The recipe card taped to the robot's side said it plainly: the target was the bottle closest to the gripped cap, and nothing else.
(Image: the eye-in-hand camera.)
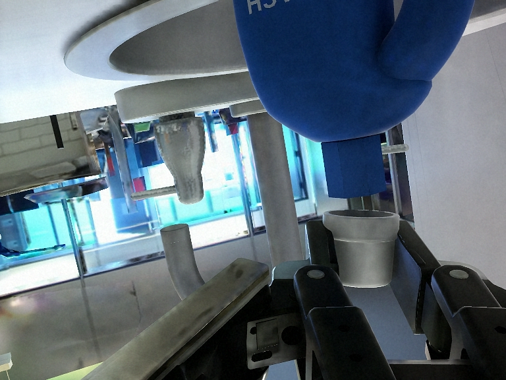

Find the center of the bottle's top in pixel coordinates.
[357, 191]

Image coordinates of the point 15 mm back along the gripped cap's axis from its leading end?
[359, 257]

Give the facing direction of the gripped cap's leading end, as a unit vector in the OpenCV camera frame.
[0.01, -1.00, -0.06]

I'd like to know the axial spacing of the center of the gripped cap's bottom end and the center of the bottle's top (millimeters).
7.5

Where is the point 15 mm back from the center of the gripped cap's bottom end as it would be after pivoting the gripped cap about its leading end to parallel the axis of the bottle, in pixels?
[366, 255]

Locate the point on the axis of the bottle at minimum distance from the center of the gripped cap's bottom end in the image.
[360, 213]

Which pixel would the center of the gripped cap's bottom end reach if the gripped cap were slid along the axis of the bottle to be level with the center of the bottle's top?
[357, 191]

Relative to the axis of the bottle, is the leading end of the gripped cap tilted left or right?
right

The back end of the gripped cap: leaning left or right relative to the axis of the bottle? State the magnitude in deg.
9.4 deg left

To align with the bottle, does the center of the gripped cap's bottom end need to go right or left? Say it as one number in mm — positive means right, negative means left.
0.0

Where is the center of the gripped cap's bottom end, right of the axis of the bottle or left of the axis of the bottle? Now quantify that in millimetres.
0.0 mm

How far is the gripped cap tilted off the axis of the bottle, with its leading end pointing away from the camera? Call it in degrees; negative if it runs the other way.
6.8

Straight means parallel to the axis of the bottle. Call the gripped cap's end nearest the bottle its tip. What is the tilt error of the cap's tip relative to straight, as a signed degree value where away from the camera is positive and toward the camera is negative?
+6.8°

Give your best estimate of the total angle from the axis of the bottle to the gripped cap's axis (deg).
11.5
